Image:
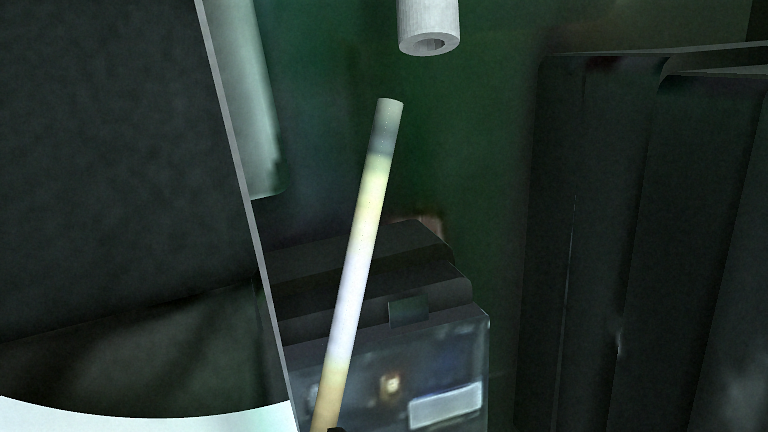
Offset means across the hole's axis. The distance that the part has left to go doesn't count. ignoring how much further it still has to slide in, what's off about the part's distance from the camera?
it's too far
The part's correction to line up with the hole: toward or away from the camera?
Toward
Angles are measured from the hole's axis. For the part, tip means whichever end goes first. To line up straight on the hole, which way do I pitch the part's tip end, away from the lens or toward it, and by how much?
Away from the lens, 2.3°
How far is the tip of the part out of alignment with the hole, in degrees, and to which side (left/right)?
14.7 degrees, right
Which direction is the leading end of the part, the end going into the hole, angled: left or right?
right
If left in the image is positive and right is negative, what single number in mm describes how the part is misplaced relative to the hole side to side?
+7 mm
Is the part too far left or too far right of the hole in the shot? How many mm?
Left, 7 mm
